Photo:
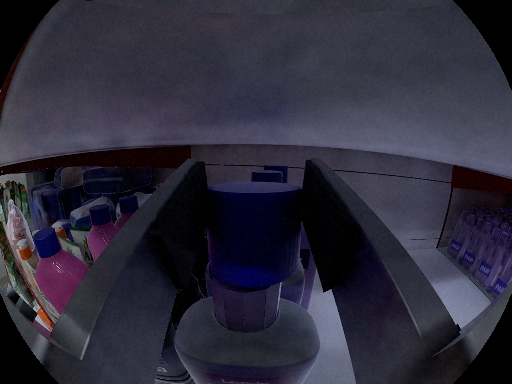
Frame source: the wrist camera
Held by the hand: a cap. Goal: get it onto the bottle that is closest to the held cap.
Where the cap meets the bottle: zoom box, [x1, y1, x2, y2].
[140, 110, 340, 310]
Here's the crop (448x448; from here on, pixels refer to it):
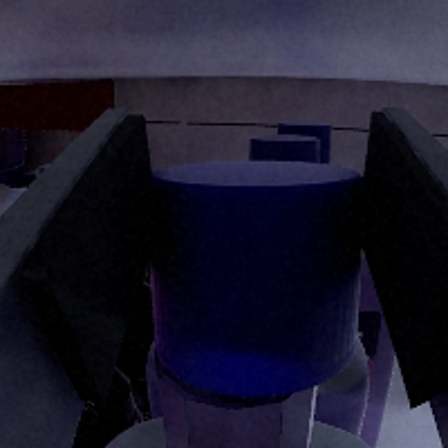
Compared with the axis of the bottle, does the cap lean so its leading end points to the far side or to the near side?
near side
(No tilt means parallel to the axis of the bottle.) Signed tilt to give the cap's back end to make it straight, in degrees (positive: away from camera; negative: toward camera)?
-4.8°
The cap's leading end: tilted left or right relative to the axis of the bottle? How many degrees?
right, 0.7 degrees
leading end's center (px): (255, 338)
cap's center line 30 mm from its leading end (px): (255, 187)
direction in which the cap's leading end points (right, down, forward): [0.00, 0.99, 0.15]
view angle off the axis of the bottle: 54.0 degrees
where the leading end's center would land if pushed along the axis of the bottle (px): (255, 351)
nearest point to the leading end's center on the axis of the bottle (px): (235, 340)
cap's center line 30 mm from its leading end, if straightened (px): (257, 189)
